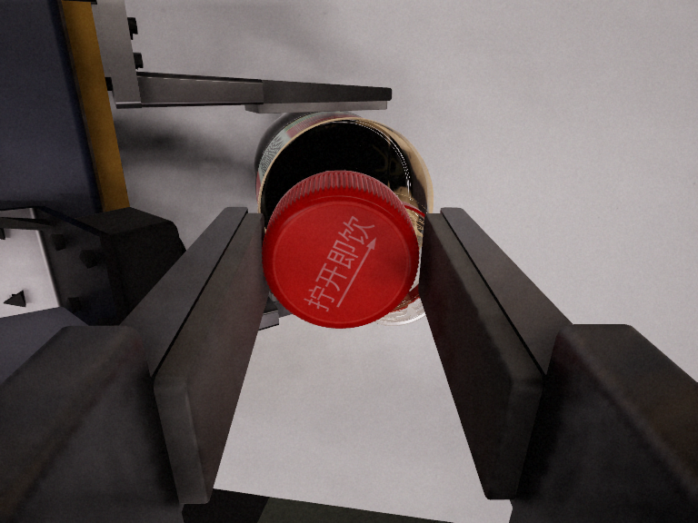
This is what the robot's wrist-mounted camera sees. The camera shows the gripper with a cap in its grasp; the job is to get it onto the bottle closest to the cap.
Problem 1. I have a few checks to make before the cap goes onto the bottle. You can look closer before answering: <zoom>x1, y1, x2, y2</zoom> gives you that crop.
<zoom>140, 0, 560, 420</zoom>
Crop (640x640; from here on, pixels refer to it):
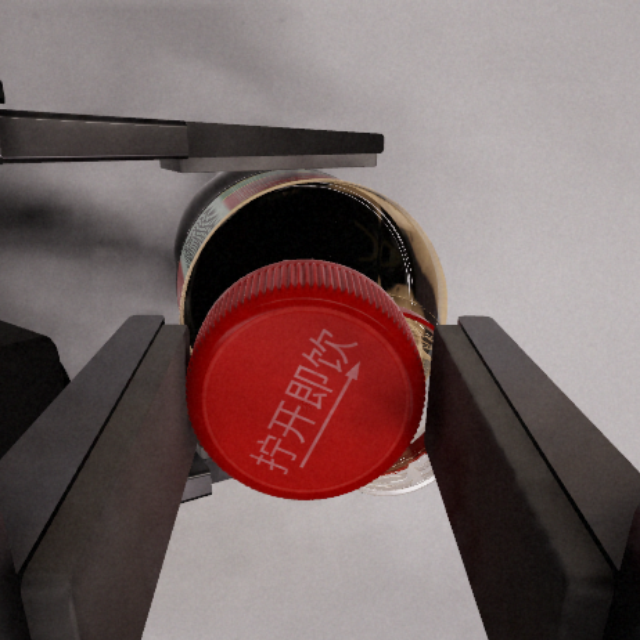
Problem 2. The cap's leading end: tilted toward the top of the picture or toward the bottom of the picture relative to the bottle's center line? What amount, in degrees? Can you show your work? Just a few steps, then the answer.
Leading end at [305, 365]
10 mm back along its center line: [306, 396]
If it were straight, that would be at [321, 392]
The difference has a component of 4.2 px toward the bottom of the picture
At about 7.48 px/mm, that's 4.2 / 7.48 = 0.6 mm
Its tail end leans asin(0.6 / 10) = 3° that way, so its leading end points toward the top of the picture
=> 3 deg up
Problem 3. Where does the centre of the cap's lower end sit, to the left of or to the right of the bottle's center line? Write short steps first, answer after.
Leading end at [305, 365], bottle at [398, 425]
Gap along the axis ≈ 2.8 mm
Pushed straight on, it lands at [301, 358]
Its miss has a component of 98.7 px to the left
Scale that way ≈ 6.65 px/mm
Offset = 98.7 / 6.65 = 14.8 mm
=> left
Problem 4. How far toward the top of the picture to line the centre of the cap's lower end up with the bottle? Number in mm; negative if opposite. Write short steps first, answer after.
Leading end at [305, 365], bottle at [398, 425]
Gap along the axis ≈ 2.8 mm
Pushed straight on, it lands at [301, 358]
Its miss has a component of 74.3 px toward the top of the picture
Scale that way ≈ 6.34 px/mm
Offset = 74.3 / 6.34 = 11.7 mm
=> -11.7
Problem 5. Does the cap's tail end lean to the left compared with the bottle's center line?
yes
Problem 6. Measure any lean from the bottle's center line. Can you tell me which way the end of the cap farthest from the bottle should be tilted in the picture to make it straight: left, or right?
Right
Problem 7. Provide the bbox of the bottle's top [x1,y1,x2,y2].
[318, 347, 476, 497]
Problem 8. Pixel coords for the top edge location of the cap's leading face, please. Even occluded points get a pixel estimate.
[304, 257]
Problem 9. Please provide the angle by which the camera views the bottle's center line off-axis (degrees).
31
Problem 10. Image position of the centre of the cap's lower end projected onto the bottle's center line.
[404, 433]
